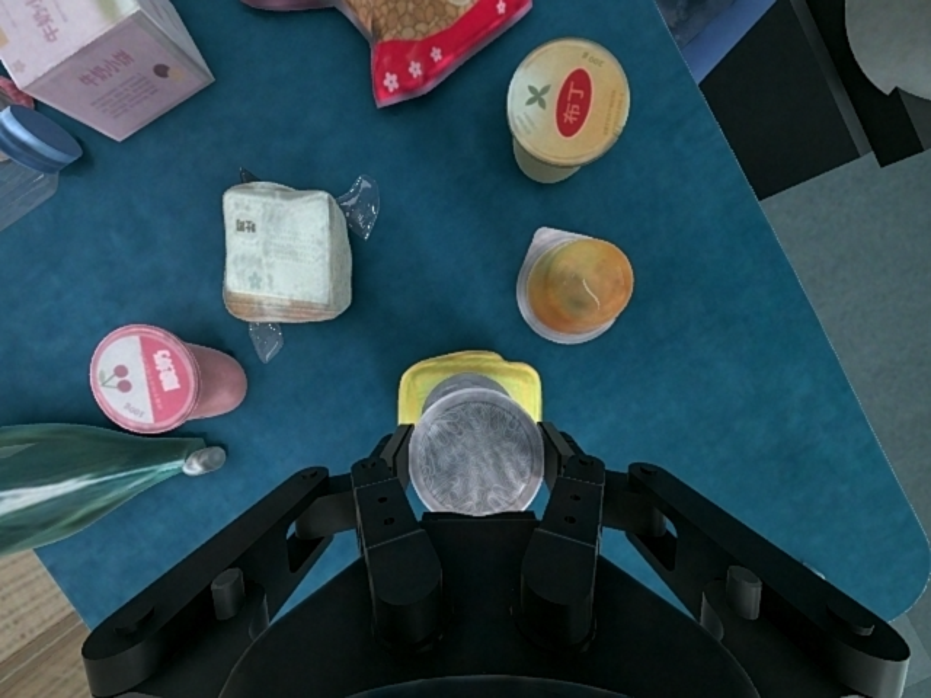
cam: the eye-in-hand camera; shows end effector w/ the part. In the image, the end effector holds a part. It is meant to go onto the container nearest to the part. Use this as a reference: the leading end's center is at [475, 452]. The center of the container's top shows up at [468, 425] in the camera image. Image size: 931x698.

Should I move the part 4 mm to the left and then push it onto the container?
No. Swing the part's tail end 8° away from the viewer, pivoting on its leading end. Then make that move, and push it straight on.
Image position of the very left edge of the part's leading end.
[411, 451]
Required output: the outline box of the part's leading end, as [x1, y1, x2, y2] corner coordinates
[412, 387, 540, 519]
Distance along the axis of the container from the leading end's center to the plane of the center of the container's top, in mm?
Hard to tell from this far: roughly 31 to 51 mm. A closer look would help.
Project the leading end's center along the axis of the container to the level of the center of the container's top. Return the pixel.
[475, 425]
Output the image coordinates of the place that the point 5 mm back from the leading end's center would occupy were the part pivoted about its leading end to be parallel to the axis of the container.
[476, 457]
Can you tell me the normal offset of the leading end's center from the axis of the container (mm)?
4 mm
